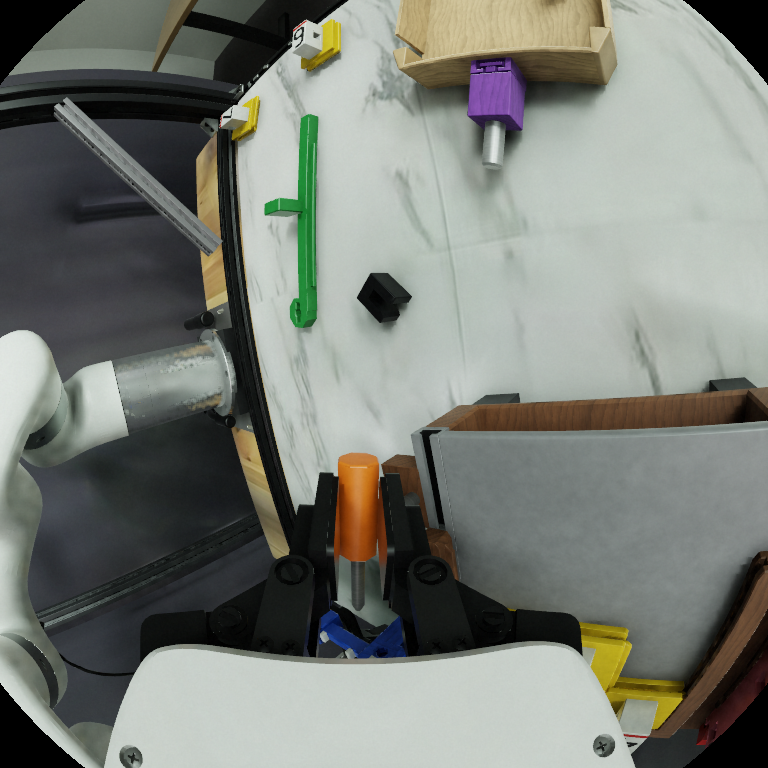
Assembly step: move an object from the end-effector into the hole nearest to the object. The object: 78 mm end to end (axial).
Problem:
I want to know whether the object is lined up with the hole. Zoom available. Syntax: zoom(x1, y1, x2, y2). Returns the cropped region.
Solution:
zoom(260, 550, 390, 680)
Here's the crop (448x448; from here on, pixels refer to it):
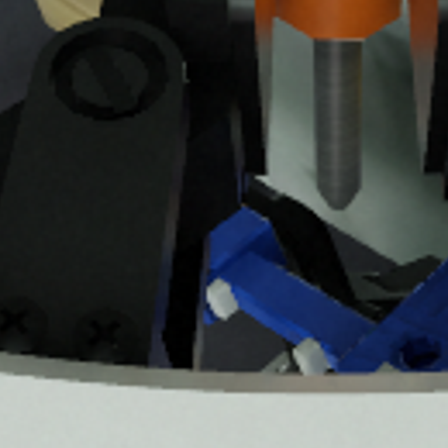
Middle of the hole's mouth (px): x=418, y=348
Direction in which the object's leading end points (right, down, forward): [-0.03, 0.99, 0.13]
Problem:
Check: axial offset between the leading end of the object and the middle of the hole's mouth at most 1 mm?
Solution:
No
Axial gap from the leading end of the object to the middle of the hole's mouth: 39 mm
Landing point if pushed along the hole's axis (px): x=400, y=359
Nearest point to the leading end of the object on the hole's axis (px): x=358, y=193
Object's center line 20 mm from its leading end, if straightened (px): x=300, y=102
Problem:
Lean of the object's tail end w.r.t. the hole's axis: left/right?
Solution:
Right
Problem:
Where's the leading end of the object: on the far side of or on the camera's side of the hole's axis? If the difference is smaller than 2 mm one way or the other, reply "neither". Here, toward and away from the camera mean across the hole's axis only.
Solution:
neither
